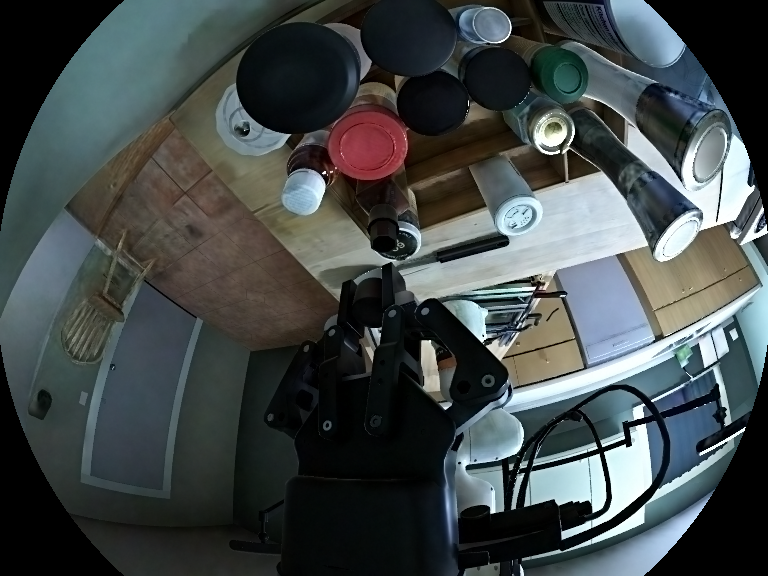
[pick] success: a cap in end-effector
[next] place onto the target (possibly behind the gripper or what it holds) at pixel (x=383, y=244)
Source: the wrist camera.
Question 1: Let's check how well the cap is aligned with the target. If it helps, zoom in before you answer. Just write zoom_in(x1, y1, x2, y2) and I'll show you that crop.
zoom_in(290, 210, 450, 370)
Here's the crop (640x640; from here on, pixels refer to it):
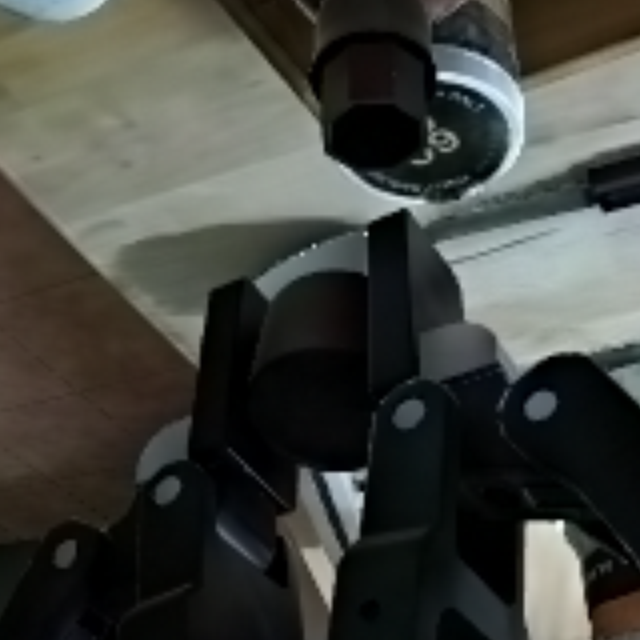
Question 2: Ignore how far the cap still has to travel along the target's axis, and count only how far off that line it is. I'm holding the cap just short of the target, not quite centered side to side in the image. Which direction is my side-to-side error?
Leftward.
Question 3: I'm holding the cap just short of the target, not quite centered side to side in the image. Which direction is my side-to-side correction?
Rightward.
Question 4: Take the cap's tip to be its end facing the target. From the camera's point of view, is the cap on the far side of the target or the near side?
The far side
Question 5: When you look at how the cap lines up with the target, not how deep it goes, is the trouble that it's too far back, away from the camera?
Yes
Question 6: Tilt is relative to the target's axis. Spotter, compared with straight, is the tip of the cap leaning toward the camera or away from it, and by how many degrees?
Away from the camera, 16.3°
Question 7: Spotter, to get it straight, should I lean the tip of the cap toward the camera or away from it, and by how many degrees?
Toward the camera, 16.3°
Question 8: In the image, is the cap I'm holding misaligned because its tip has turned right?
Yes
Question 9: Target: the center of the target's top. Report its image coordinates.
(375, 136)
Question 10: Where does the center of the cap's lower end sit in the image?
(342, 331)
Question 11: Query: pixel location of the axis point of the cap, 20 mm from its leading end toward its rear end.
(330, 415)
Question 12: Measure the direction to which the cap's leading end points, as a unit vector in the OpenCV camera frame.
[0.07, -0.63, 0.78]
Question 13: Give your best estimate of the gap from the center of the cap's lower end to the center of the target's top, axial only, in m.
0.0432 m
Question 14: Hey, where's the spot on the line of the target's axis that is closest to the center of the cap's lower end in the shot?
(377, 324)
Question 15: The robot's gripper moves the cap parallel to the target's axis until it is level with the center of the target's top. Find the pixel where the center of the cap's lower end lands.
(344, 144)
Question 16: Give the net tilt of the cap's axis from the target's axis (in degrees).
16.9°
